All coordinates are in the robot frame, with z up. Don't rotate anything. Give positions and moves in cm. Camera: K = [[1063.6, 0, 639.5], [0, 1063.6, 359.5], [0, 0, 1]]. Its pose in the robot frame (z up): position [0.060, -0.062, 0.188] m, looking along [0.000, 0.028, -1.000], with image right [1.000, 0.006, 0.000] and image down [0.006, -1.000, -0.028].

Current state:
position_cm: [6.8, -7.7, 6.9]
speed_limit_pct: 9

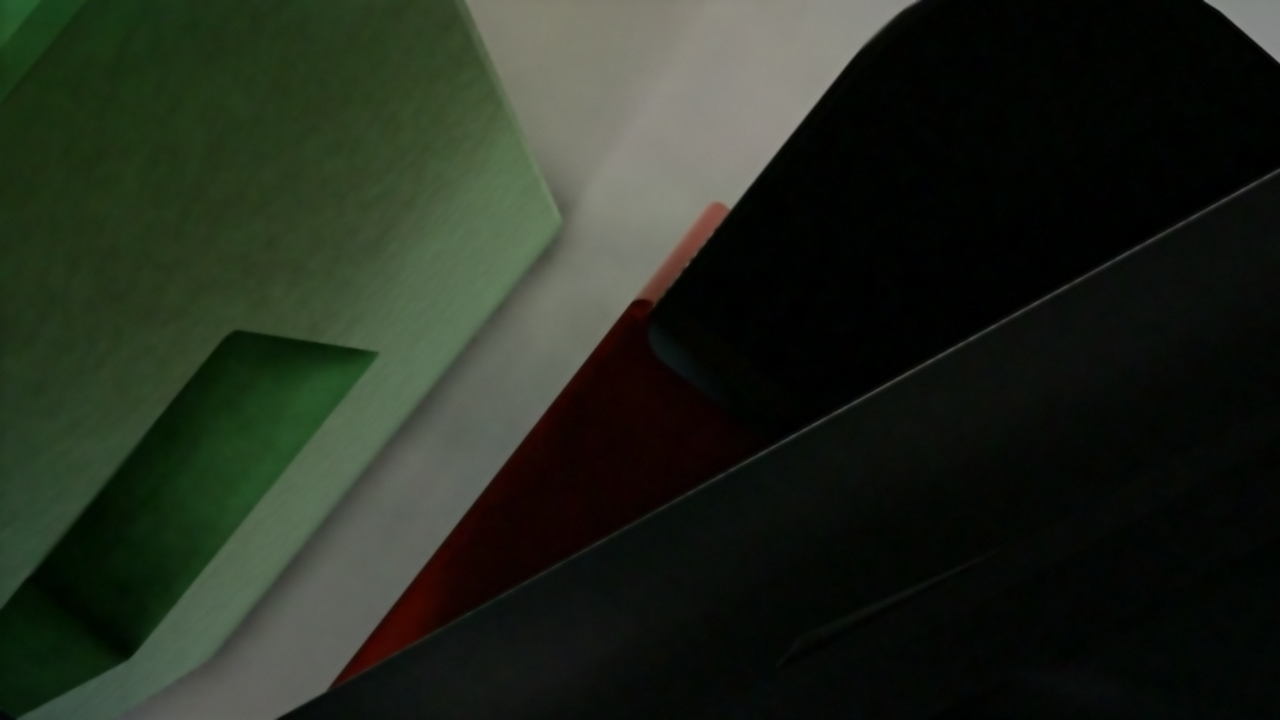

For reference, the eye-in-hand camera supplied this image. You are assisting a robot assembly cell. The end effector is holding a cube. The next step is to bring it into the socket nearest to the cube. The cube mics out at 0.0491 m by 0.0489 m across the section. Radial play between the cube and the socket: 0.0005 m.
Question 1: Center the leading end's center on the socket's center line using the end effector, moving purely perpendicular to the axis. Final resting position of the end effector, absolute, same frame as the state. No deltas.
[4.7, -10.3, 6.8]
